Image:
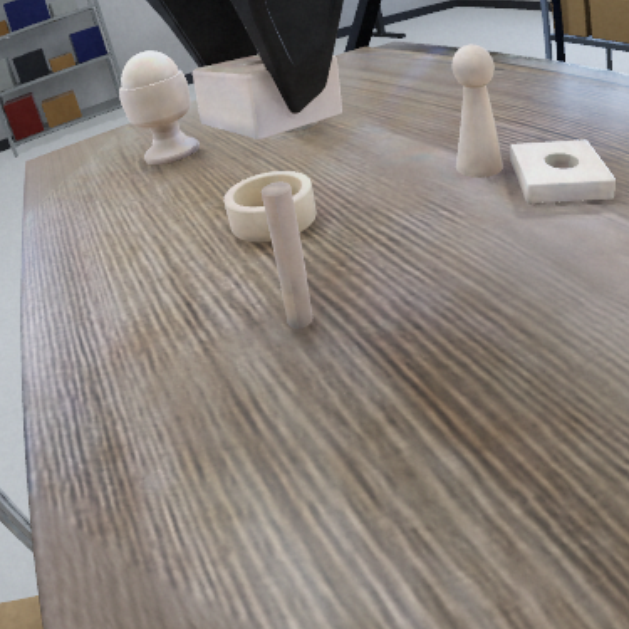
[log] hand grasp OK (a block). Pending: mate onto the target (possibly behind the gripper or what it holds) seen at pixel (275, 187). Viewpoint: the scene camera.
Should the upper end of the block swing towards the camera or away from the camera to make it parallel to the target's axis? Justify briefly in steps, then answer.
If it were straight, the block would be seen about 74° from end-on
It's seen about 76° from end-on
Its upper end leans 76 - 74 = 2° away from the camera, so its bottom points towards the camera
Answer: Towards

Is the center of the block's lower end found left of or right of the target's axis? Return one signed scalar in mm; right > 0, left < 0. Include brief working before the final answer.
Bottom at (269, 118), target at (275, 187)
Gap along the axis ≈ 20.5 mm
Pushed straight on, it lands at (283, 185)
Its miss has a component of 8.3 px right
Scale that way ≈ 3.46 px/mm
Offset = 8.3 / 3.46 = 2.4 mm
Answer: 2.4

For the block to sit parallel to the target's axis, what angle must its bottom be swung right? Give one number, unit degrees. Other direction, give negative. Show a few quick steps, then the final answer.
Bottom at (269, 118)
10 mm back along its center line: (264, 82)
If it were straight, that would be at (260, 83)
The difference has a component of 3.4 px right
At about 3.71 px/mm, that's 3.4 / 3.71 = 0.9 mm
Its upper end leans asin(0.9 / 10) = 5° that way, so its bottom points left
Answer: 5

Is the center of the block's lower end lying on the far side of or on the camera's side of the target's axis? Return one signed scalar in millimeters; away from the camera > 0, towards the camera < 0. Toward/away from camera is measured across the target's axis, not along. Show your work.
Bottom at (269, 118), target at (275, 187)
Gap along the axis ≈ 20.5 mm
Pushed straight on, it lands at (283, 185)
Its miss has a component of 1.0 px away from the camera
Scale that way ≈ 1.44 px/mm
Offset = 1.0 / 1.44 = 0.7 mm
Answer: 0.7
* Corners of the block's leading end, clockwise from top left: (197, 123), (276, 101), (344, 113), (259, 140)
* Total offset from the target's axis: 2.5 mm
